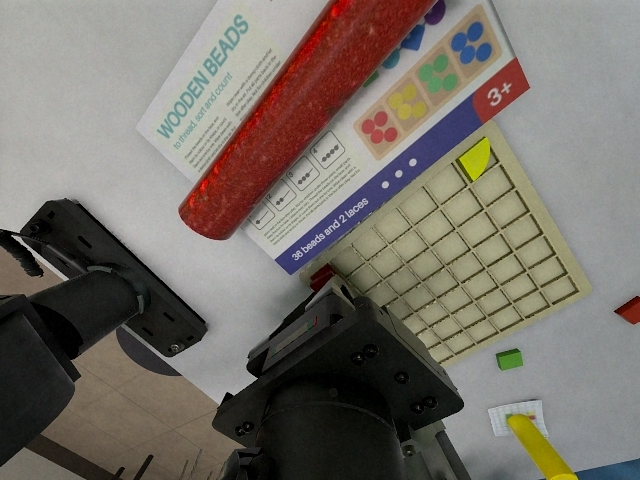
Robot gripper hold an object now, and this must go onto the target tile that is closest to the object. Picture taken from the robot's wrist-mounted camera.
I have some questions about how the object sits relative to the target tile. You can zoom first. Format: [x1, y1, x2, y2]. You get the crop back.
[290, 220, 390, 320]
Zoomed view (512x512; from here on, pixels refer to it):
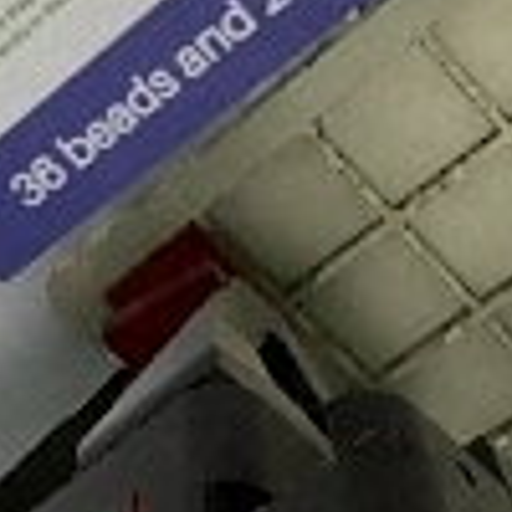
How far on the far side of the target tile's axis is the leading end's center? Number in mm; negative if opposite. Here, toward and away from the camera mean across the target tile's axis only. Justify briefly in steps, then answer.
Leading end at (193, 335), target tile at (189, 304)
Gap along the axis ≈ 17.5 mm
Pushed straight on, it lands at (193, 287)
Its miss has a component of 17.0 px towards the camera
Scale that way ≈ 4.23 px/mm
Offset = 17.0 / 4.23 = 4.0 mm
So: -4.0
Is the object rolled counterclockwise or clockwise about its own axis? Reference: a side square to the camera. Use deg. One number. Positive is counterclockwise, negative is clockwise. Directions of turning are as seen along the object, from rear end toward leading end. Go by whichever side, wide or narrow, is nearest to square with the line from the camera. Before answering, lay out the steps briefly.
Across its leading end, its midline runs from (140, 366) to (249, 303)
Square to the camera, that would run from (127, 334) to (260, 336)
So it's rolled about 35° counterclockwise
So: 35
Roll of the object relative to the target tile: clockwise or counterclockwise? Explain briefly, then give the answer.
Across its leading end, its midline runs from (140, 366) to (249, 303)
Matched to the target tile, that would run from (146, 372) to (242, 296)
So it's rolled about 9° clockwise
So: Clockwise
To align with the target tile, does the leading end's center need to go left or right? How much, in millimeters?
Left, 1.0 mm
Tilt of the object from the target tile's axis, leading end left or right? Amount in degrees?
0°
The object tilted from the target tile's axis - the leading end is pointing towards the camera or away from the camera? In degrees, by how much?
Towards, 2°
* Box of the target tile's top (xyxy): [103, 227, 275, 377]
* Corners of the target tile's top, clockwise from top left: (103, 302), (191, 227), (275, 307), (187, 377)
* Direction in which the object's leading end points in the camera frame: [0.04, -0.36, 0.93]
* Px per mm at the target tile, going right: 4.8
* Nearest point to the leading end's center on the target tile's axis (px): (188, 353)
